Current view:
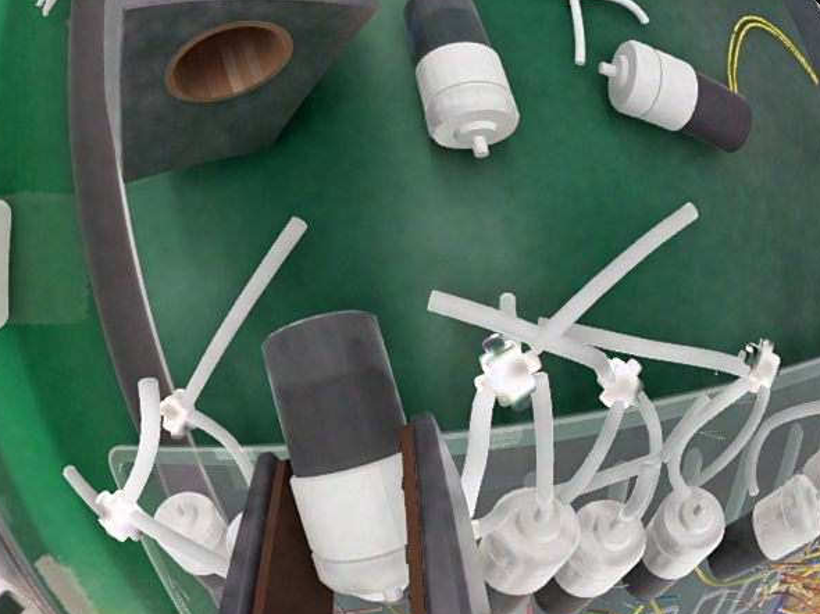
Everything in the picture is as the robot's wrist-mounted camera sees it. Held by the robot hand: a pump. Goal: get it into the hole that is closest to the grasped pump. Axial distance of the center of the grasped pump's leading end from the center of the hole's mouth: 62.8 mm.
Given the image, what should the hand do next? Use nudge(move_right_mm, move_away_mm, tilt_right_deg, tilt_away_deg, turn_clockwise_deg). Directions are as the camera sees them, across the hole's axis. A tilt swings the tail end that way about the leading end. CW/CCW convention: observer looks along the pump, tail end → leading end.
nudge(0.8, -2.2, 6, 18, 0)
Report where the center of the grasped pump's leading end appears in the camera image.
(316, 323)
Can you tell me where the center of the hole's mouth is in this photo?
(229, 65)
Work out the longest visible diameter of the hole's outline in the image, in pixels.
118
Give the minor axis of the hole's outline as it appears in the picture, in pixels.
62
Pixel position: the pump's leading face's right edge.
(367, 309)
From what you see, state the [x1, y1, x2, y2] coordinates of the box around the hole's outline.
[172, 26, 285, 97]
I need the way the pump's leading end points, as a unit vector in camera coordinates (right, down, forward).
[-0.27, -0.95, 0.17]
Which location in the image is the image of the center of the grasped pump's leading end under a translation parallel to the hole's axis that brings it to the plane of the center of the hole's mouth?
(227, 71)
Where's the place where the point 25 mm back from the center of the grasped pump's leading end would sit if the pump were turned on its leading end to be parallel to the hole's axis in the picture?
(357, 429)
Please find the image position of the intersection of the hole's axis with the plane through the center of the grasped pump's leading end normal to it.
(320, 322)
